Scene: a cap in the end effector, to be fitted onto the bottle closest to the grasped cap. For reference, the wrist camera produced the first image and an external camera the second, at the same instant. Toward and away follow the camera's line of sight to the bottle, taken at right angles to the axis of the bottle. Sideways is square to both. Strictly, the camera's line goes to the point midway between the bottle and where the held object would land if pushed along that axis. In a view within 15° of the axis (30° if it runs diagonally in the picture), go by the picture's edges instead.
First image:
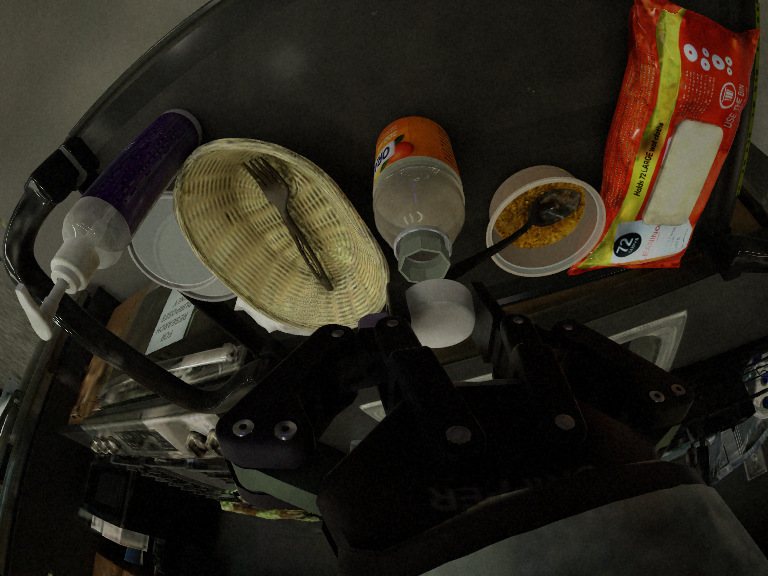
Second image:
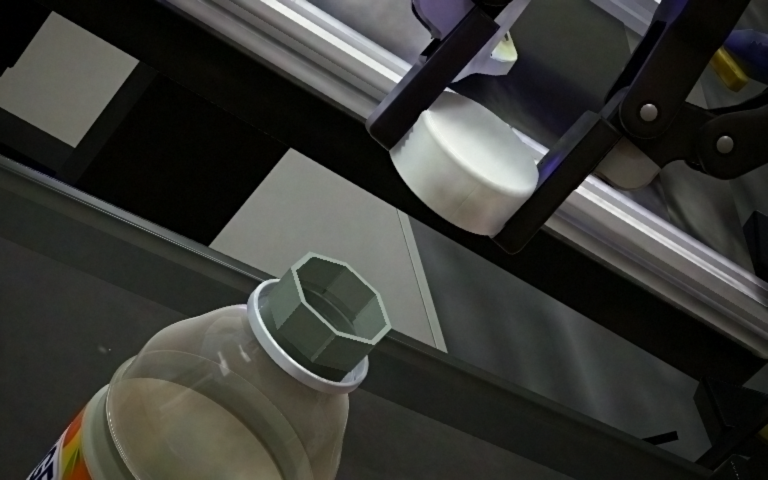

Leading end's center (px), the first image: (436, 303)
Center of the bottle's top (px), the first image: (424, 267)
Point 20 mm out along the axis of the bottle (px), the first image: (427, 295)
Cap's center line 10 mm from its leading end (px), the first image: (437, 321)
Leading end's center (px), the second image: (447, 181)
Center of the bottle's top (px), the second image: (342, 297)
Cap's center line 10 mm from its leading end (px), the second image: (473, 151)
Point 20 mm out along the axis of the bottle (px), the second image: (392, 242)
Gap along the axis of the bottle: 35.0 mm
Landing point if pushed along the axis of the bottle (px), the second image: (360, 278)
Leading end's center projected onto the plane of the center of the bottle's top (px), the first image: (429, 251)
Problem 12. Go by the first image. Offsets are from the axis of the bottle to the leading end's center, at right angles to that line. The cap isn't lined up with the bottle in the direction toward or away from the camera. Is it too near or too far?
Too near
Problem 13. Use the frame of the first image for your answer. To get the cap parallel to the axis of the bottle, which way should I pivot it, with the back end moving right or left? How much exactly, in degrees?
0.8° right
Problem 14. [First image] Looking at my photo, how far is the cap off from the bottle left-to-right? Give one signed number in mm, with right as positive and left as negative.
+3.8 mm
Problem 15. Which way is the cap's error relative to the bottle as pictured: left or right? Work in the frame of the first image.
Right
